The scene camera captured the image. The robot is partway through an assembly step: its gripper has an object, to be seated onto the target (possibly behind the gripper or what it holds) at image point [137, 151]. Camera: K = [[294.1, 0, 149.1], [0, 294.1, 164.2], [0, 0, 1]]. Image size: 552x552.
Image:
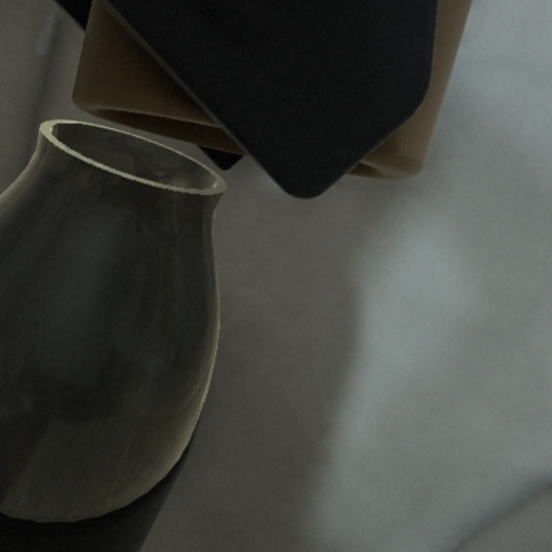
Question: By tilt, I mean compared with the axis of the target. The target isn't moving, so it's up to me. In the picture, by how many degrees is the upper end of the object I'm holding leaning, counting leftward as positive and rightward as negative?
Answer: 7°

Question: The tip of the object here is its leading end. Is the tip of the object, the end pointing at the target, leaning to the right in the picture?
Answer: Yes

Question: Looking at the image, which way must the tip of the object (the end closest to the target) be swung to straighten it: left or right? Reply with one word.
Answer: left

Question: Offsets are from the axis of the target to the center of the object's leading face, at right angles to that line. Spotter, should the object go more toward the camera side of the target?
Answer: No

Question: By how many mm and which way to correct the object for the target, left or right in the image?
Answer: 14.7 mm left

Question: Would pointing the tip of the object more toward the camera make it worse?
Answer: Yes

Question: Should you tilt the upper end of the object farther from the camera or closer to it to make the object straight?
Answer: closer
